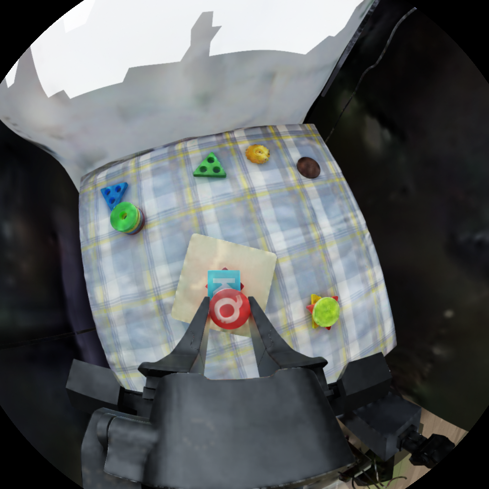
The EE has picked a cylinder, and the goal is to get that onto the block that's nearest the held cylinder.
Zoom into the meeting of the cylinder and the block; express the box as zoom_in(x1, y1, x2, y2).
zoom_in(180, 240, 300, 360)
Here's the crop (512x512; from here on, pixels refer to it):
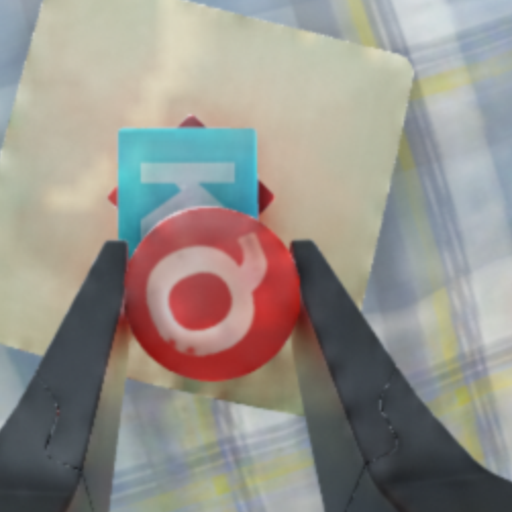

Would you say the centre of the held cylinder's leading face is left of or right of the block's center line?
Right

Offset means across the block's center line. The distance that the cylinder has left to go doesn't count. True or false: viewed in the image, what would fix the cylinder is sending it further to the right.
False

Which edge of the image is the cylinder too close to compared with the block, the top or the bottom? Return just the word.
bottom

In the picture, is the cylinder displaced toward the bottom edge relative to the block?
Yes
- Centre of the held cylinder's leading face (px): (206, 280)
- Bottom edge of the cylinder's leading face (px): (206, 353)
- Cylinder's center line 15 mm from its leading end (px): (209, 288)
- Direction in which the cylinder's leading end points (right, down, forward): [-0.11, 0.21, 0.97]
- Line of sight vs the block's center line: 0.9°
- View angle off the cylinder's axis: 5.8°
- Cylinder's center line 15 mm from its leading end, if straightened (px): (209, 288)
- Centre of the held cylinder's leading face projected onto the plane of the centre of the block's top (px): (206, 279)
